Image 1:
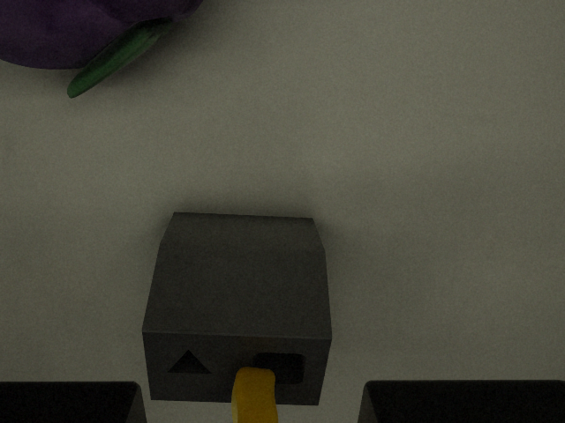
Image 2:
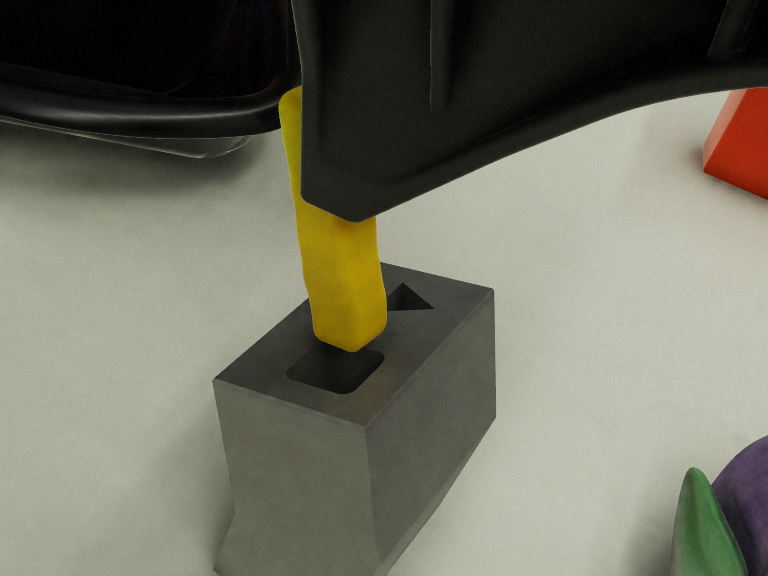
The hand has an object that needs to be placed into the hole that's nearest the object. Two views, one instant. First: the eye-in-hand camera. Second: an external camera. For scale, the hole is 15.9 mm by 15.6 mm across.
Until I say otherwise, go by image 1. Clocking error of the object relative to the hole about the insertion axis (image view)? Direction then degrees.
CW 7 deg

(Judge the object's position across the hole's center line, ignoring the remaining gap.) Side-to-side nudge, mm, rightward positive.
7 mm

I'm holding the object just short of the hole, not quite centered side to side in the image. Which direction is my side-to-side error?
Leftward.

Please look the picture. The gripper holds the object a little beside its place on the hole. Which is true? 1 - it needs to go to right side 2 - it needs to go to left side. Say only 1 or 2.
1

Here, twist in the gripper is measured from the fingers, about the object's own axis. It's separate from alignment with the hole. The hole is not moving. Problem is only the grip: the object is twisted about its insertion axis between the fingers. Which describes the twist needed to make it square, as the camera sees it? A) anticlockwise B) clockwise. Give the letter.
A

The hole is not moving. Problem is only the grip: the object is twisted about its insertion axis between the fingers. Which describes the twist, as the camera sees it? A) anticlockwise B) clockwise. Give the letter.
B

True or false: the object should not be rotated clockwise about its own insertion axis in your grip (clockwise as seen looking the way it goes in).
True
